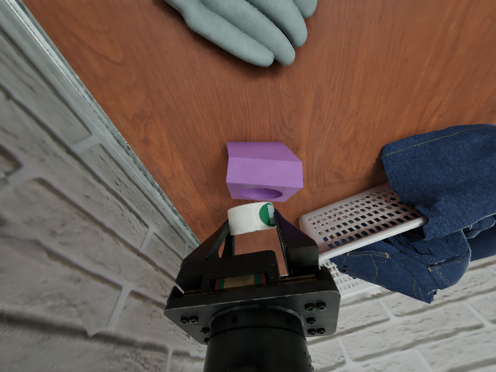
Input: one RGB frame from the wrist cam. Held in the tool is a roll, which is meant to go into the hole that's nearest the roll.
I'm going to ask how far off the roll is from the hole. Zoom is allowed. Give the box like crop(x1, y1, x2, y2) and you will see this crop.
crop(180, 160, 290, 270)
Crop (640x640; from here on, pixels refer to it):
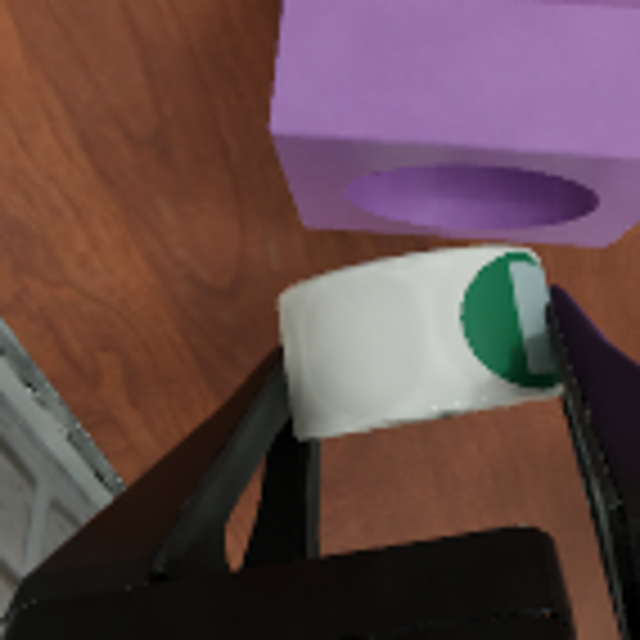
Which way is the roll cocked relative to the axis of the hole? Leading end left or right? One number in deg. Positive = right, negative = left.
-13
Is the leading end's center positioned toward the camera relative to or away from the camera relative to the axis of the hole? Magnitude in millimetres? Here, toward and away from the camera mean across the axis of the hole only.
Can't tell exactly from this view: somewhere between 20.0 mm toward and 4.0 mm toward. A closer look or another angle would help.
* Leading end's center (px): (407, 276)
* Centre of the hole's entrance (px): (470, 201)
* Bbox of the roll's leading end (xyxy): [277, 243, 536, 304]
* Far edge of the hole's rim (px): (465, 229)
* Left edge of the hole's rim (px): (344, 194)
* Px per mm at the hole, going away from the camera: 1.2
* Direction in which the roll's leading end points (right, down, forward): [-0.16, -0.94, 0.29]
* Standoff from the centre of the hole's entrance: 18.5 mm
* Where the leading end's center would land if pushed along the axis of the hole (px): (412, 189)
